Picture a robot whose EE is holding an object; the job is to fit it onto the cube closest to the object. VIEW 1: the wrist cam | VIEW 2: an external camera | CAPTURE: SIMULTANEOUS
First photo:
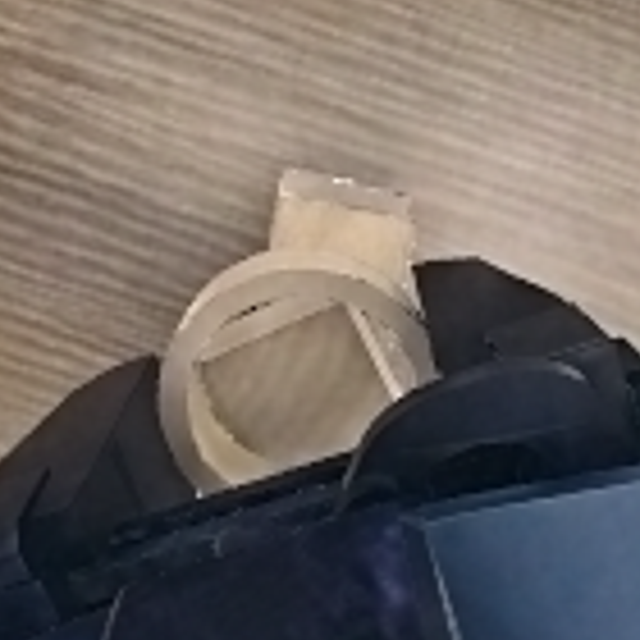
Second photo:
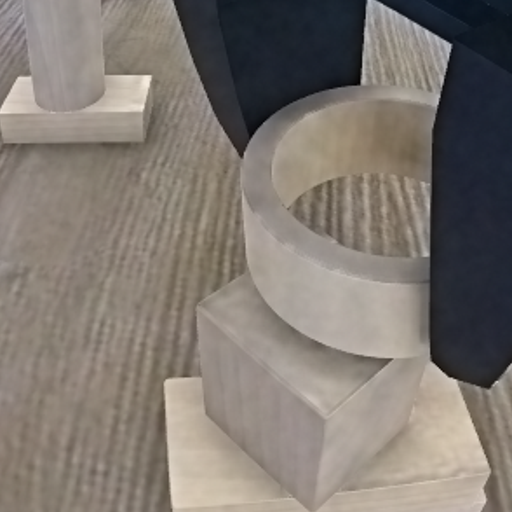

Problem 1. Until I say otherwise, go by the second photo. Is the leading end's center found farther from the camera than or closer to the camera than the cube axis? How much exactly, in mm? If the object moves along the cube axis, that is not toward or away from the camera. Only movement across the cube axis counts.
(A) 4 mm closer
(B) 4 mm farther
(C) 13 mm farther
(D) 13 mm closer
B
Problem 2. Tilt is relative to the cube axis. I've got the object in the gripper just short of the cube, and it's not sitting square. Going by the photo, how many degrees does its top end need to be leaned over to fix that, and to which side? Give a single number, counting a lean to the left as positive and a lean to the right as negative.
-3°
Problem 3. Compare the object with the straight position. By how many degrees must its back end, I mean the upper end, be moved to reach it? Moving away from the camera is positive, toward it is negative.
+4°
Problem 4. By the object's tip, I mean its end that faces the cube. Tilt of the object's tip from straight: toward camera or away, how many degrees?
Away, 4°
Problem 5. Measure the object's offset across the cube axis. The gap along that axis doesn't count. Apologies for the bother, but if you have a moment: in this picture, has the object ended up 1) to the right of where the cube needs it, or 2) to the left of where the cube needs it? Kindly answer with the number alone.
1
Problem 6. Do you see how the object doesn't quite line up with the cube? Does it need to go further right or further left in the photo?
It needs to go further left.
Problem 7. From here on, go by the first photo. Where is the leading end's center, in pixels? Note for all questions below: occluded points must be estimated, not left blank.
(304, 372)
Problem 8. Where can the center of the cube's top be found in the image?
(304, 403)
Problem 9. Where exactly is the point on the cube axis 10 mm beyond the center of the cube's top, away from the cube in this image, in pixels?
(302, 420)
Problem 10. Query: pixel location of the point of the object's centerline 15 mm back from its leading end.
(304, 406)
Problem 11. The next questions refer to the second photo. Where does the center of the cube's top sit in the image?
(320, 309)
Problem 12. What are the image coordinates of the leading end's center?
(383, 244)
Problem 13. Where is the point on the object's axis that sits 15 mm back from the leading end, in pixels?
(393, 166)
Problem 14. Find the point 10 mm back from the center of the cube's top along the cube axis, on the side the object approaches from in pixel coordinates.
(326, 264)
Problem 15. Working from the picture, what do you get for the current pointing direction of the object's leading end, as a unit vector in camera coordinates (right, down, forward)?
[-0.13, 0.68, 0.72]
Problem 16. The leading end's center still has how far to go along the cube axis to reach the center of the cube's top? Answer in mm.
12 mm
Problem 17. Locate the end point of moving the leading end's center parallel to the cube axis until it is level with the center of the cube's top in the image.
(372, 300)
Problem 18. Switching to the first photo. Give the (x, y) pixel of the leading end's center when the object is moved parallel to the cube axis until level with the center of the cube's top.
(306, 354)
